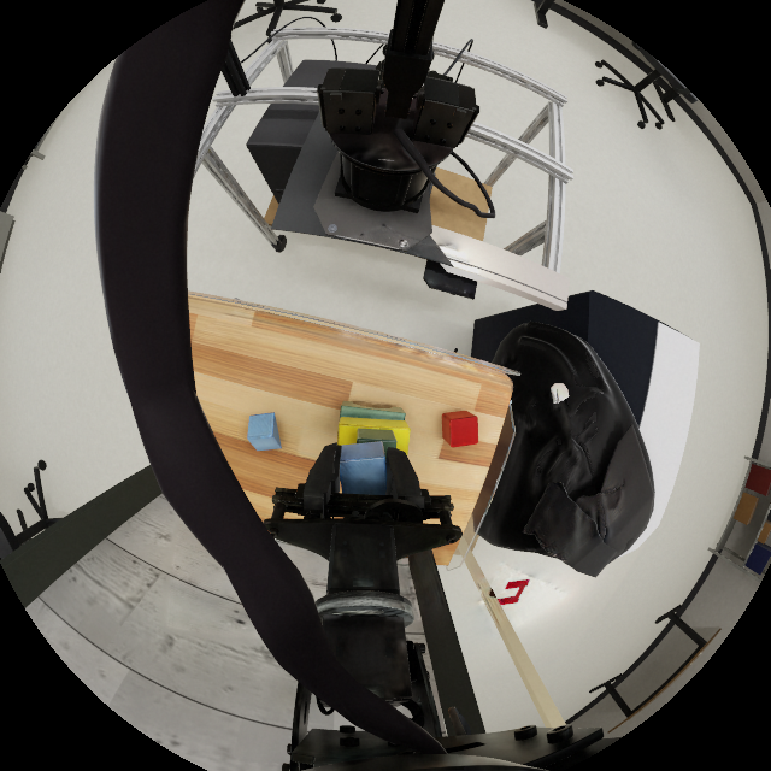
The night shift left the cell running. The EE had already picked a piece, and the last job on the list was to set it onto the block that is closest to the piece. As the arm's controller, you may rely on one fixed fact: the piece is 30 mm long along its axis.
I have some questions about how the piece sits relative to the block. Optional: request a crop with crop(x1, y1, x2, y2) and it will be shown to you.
crop(300, 390, 430, 520)
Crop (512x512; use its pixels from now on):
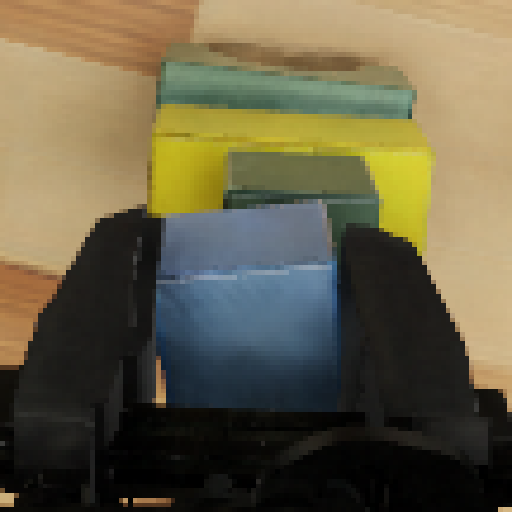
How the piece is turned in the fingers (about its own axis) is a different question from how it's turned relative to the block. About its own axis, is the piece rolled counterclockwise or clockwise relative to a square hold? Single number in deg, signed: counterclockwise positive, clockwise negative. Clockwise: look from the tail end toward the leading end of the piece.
9
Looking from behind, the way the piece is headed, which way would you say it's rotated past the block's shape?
Counterclockwise.
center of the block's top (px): (298, 268)
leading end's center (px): (250, 280)
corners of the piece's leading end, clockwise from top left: (160, 213), (323, 198), (336, 343), (179, 357)
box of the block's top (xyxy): [215, 188, 383, 342]
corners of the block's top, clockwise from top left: (223, 188), (383, 197), (370, 342), (215, 335)
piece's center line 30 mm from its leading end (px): (251, 351)
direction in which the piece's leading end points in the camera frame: [-0.08, -0.13, 0.99]
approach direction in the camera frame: [-0.08, -0.11, 0.99]
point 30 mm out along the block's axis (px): (307, 332)
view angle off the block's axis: 21°
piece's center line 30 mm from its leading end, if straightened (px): (251, 349)
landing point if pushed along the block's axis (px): (250, 269)
